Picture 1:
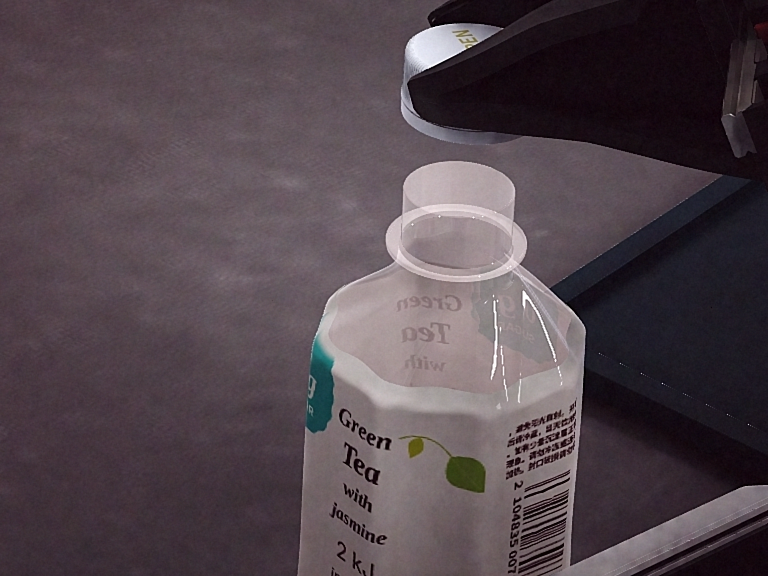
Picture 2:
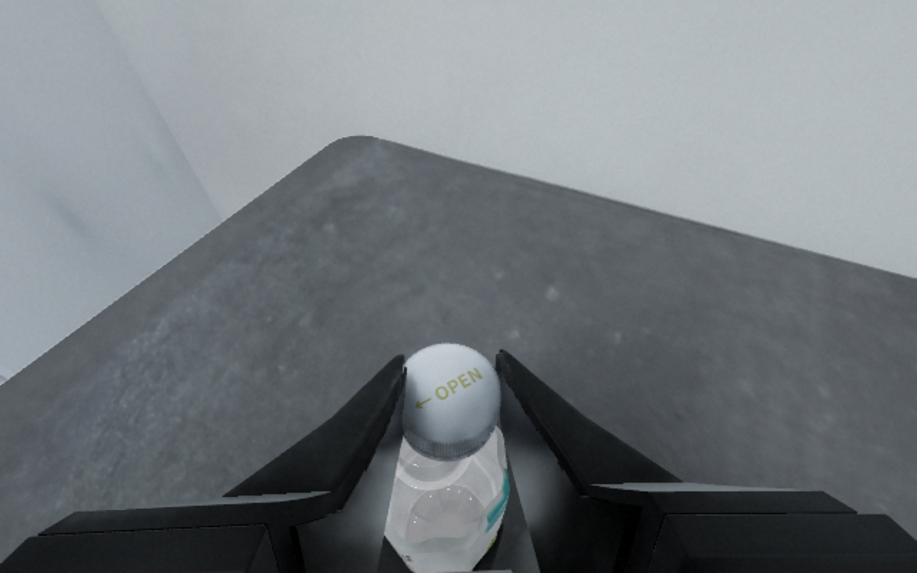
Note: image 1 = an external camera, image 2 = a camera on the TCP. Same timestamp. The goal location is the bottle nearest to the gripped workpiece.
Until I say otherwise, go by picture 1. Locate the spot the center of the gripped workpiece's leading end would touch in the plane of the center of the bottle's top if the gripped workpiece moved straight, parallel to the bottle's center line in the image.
(466, 172)

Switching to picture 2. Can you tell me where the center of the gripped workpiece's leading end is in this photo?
(447, 410)

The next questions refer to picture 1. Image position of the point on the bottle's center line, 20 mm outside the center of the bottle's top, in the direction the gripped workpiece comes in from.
(464, 108)

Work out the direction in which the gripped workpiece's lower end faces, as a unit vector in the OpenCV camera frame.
[-0.06, 0.87, 0.50]

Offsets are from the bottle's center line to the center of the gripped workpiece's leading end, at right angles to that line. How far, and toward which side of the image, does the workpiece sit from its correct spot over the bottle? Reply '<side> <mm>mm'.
right 1.2mm

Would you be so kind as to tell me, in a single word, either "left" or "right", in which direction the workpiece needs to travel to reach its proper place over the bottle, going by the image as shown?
left

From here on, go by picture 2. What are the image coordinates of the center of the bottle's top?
(427, 428)

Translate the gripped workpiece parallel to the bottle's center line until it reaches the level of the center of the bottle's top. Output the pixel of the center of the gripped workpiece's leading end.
(449, 428)

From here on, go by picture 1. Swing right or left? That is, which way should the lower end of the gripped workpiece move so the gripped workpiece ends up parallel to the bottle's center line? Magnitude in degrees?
1.1° right

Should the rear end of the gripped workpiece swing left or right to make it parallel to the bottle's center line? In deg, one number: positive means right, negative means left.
-1.1

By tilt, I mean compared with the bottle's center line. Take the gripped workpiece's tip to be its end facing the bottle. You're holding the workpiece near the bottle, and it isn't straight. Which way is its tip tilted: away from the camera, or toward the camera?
toward

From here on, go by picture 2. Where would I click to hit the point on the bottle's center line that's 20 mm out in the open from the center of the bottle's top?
(422, 402)

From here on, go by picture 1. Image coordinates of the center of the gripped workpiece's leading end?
(469, 113)

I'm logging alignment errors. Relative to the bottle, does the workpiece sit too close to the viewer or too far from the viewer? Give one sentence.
It sits too far from the viewer.

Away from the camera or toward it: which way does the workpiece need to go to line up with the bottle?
toward

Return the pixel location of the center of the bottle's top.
(459, 188)

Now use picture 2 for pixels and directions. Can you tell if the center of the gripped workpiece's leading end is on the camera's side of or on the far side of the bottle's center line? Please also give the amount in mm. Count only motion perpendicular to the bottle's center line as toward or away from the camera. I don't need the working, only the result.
1.5 mm to the camera's side
